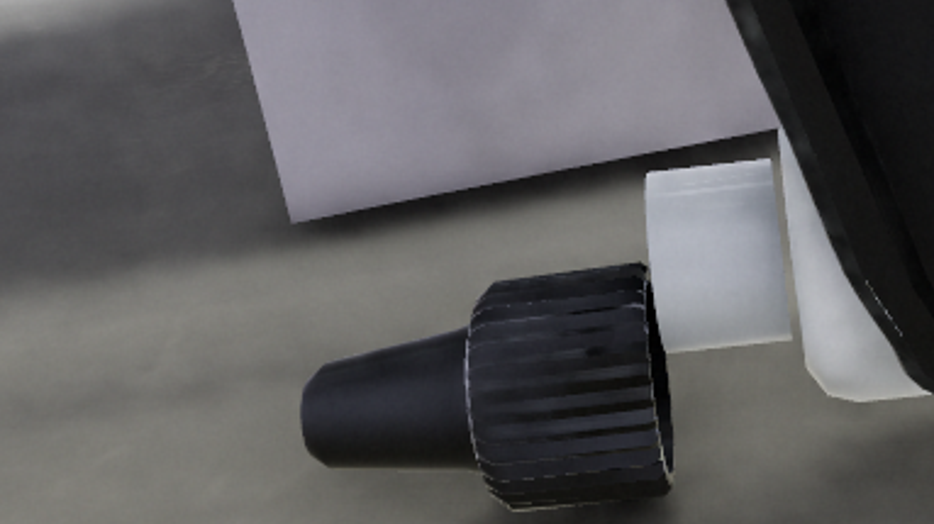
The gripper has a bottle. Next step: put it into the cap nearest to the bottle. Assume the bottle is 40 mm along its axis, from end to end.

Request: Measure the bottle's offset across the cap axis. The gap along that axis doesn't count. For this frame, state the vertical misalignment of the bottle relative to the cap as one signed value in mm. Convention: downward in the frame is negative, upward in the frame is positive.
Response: +7 mm

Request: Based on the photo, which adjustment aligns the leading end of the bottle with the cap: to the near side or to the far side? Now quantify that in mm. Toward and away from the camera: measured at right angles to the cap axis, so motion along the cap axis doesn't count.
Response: 3 mm to the far side

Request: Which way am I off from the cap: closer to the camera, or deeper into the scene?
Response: Closer to the camera.
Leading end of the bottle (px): [657, 262]
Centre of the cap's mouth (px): [659, 375]
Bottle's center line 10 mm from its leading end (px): [808, 245]
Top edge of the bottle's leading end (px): [648, 172]
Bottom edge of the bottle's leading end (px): [667, 353]
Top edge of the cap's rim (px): [648, 278]
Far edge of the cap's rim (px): [667, 370]
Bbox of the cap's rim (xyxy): [645, 280, 673, 474]
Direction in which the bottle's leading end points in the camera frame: [-0.99, 0.12, 0.05]
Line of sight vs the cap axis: 85 deg
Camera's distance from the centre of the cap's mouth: 10.3 cm
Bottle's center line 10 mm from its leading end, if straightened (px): [808, 243]
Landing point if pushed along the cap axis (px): [642, 264]
